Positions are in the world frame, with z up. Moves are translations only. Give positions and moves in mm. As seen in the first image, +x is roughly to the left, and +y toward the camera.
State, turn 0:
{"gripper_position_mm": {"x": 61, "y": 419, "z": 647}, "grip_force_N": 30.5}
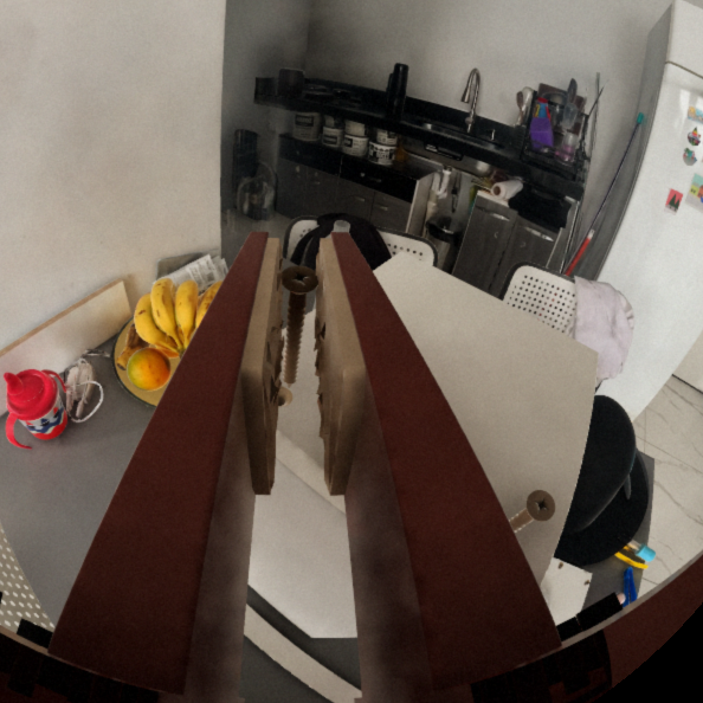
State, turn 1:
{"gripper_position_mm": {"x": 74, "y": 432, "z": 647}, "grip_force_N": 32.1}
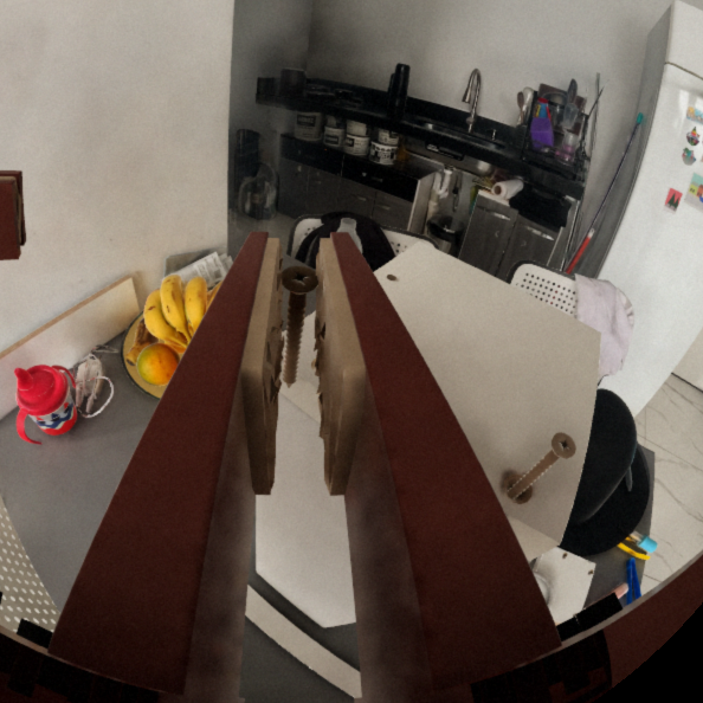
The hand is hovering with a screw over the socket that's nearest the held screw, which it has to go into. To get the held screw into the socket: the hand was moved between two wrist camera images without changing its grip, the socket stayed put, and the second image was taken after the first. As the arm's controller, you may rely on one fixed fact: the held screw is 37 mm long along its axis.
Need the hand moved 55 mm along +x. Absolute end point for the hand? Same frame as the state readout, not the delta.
{"x": 129, "y": 432, "z": 647}
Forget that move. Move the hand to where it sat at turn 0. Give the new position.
{"x": 61, "y": 419, "z": 647}
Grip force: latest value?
32.1 N
